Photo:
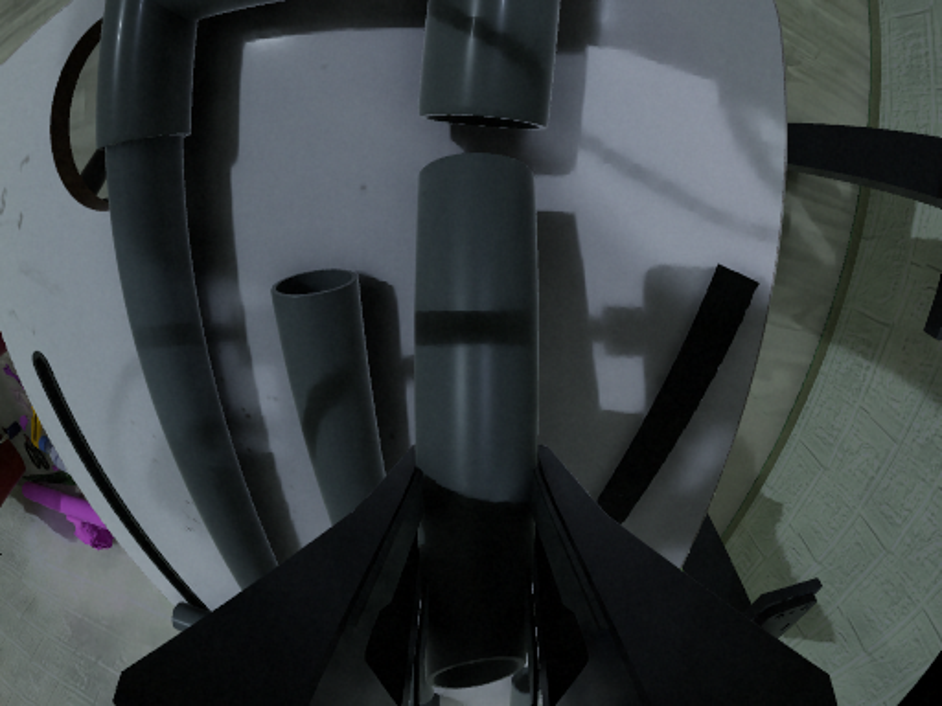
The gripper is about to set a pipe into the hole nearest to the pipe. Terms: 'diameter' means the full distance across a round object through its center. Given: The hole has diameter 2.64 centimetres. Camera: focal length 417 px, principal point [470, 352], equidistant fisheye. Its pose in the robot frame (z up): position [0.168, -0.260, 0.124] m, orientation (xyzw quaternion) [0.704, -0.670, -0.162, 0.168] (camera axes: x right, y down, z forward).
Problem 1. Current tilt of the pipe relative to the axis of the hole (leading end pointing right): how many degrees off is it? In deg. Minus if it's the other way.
-5
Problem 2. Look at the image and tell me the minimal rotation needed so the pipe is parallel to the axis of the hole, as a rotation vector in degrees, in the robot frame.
[-1, -28, -5]
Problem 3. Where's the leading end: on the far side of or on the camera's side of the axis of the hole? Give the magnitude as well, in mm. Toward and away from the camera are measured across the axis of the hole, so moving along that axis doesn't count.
Can't tell exactly from this view: somewhere between 23.0 mm to the camera's side and 1.0 mm to the far side. A closer look or another angle would help.
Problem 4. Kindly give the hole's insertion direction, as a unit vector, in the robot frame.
[1.00, -0.04, 0.00]
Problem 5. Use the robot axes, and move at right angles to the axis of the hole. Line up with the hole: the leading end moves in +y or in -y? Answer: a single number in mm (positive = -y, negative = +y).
0.5
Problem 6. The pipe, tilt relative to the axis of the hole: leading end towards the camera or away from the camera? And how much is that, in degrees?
away, 28°
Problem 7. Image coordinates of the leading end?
[476, 178]
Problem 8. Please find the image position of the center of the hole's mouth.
[482, 120]
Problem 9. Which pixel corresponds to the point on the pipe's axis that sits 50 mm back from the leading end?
[476, 402]
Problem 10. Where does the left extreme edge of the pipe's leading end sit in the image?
[418, 178]
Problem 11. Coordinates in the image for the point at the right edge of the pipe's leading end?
[533, 180]
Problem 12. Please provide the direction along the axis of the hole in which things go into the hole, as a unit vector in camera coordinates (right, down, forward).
[0.08, -0.89, -0.46]
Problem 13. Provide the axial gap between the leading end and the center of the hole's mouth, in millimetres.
14.4 mm
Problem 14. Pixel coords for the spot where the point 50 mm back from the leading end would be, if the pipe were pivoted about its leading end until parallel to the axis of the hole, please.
[459, 370]
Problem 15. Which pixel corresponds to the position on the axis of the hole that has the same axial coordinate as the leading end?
[477, 176]
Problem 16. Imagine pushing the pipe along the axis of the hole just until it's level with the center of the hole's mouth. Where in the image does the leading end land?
[481, 117]
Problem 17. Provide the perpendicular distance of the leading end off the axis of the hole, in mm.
10.6 mm
